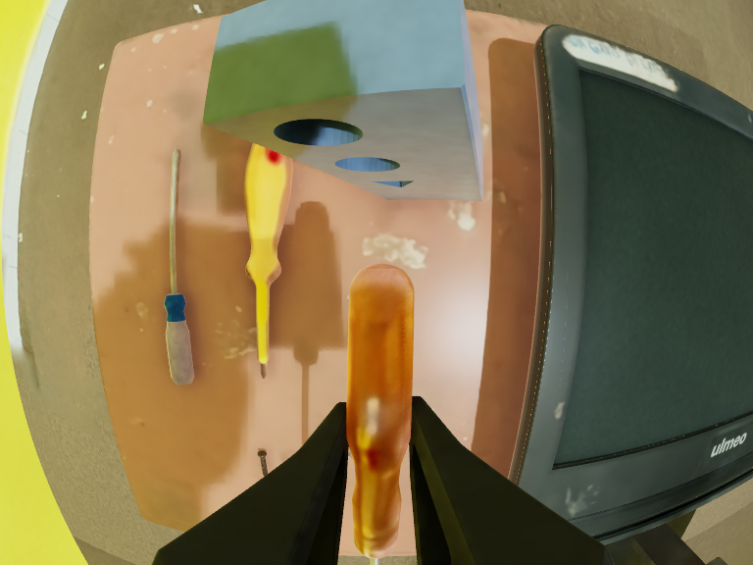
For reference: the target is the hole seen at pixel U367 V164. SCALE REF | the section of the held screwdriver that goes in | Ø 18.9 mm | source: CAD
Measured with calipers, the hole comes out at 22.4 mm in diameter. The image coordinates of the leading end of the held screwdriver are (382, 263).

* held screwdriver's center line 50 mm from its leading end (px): (378, 429)
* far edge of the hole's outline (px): (368, 171)
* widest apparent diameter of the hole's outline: 65 px
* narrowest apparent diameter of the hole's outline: 14 px
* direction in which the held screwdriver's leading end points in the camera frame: [0.02, -1.00, 0.03]
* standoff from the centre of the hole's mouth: 33 mm
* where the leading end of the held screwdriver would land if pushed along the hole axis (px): (385, 152)
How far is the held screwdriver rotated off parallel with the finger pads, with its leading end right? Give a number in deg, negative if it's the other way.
0.5
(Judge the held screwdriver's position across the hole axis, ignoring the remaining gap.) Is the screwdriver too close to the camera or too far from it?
Too close
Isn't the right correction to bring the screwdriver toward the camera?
No
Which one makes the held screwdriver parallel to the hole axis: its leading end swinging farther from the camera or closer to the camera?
closer
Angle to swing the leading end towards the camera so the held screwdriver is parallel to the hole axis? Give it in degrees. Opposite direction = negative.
7.5
